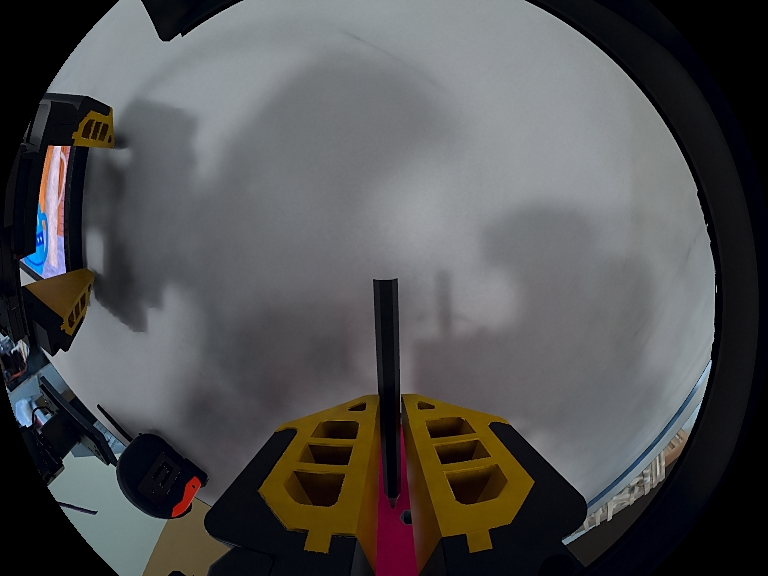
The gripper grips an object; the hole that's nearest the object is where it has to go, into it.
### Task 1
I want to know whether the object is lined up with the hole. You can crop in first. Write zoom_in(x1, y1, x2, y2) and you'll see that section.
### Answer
zoom_in(350, 440, 450, 540)
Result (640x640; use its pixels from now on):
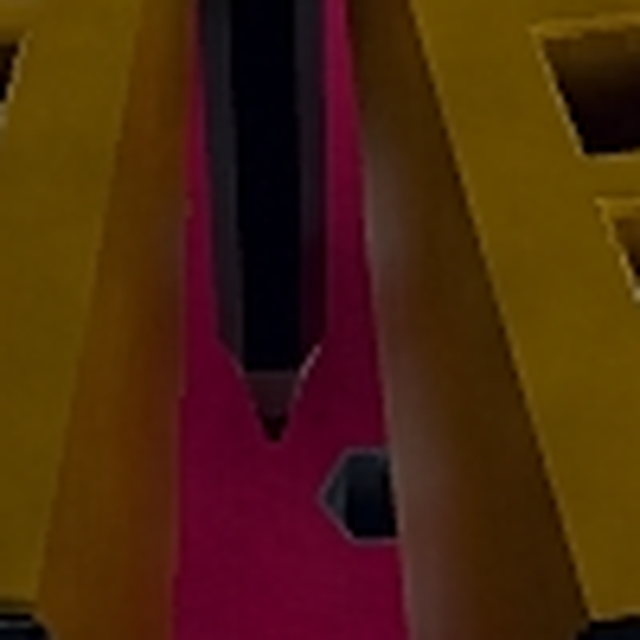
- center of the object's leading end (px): (274, 436)
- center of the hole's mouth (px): (383, 494)
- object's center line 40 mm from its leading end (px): (263, 66)
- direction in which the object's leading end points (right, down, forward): [0.04, 0.99, 0.14]
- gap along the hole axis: 0.48 cm
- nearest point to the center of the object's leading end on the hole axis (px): (385, 469)
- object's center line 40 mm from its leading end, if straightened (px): (272, 145)
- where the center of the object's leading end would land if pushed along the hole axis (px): (274, 461)
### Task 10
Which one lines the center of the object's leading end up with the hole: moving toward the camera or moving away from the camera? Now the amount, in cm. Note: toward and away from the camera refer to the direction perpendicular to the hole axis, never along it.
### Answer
toward, 0.27 cm
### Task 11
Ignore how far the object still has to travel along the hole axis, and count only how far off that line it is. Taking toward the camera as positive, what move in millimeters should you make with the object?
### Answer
2.7 mm
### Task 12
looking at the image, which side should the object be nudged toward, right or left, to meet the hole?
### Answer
right
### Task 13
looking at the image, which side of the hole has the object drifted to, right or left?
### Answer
left
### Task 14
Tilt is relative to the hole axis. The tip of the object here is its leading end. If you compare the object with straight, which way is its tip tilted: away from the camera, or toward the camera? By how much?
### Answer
Toward the camera, 9 degrees
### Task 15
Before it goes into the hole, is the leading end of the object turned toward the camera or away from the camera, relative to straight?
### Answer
toward
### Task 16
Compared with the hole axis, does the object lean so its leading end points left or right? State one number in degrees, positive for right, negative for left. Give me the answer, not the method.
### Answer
1
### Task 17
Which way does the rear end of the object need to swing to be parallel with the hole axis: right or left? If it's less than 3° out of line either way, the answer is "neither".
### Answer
neither
